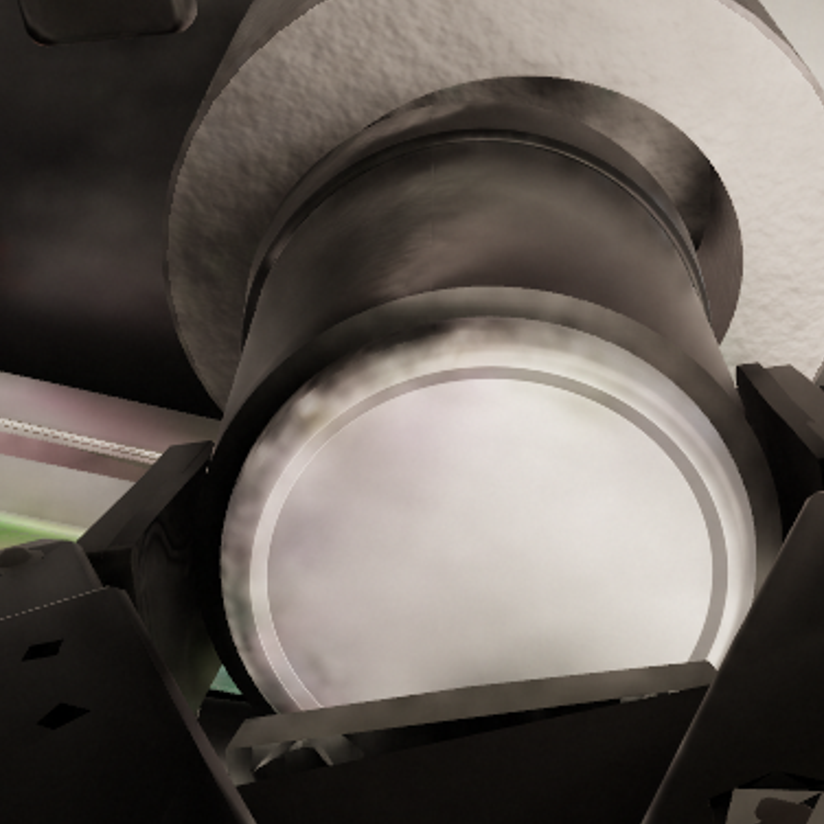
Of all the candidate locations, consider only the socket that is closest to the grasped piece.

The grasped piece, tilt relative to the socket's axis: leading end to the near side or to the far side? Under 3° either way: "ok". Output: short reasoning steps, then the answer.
Leading end at (475, 322)
50 mm back along its center line: (479, 475)
If it were straight, that would be at (482, 557)
The difference has a component of 72.6 px to the near side
At about 5.92 px/mm, that's 72.6 / 5.92 = 12.3 mm
Its back end leans asin(12.3 / 50) = 14° that way, so its leading end points to the far side
So: far side
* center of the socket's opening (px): (515, 285)
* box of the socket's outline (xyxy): [285, 75, 742, 457]
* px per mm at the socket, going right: 5.8
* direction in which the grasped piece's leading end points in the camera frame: [-0.02, -0.26, 0.96]
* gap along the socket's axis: 9.2 mm
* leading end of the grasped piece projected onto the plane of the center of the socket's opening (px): (475, 291)
